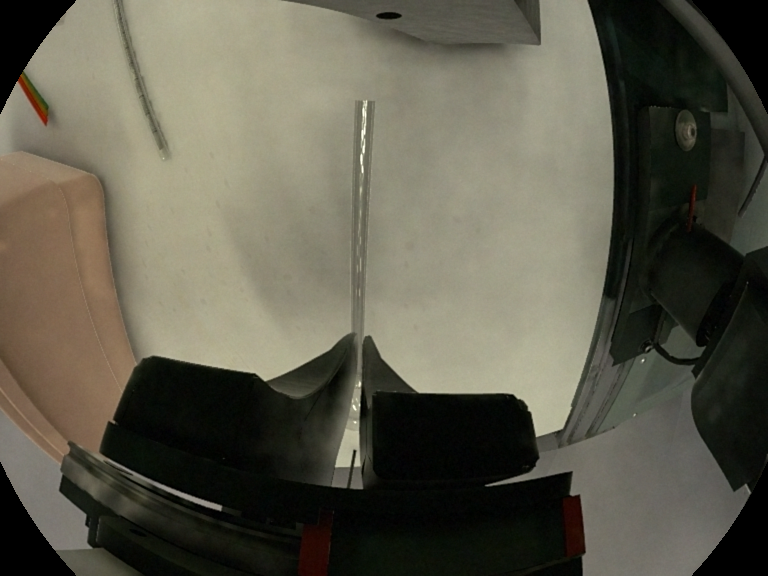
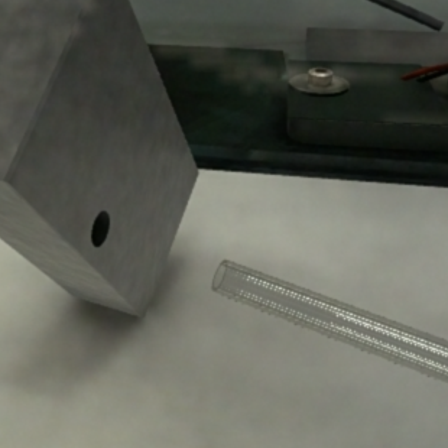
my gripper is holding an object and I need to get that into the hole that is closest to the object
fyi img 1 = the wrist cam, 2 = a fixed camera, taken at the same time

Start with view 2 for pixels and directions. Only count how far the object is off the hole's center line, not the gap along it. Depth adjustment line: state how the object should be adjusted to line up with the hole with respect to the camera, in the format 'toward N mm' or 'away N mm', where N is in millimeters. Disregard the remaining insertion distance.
away 8 mm

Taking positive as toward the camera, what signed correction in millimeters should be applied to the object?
-8 mm

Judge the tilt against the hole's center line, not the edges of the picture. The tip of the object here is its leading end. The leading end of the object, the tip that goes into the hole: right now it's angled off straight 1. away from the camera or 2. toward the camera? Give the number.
1

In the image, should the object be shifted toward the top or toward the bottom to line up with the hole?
Toward the top

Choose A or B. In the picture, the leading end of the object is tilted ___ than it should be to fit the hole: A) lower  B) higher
B

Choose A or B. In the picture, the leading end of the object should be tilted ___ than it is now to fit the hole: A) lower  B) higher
A

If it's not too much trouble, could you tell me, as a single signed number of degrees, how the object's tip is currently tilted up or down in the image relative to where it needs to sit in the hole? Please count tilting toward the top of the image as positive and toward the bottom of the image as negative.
+5°
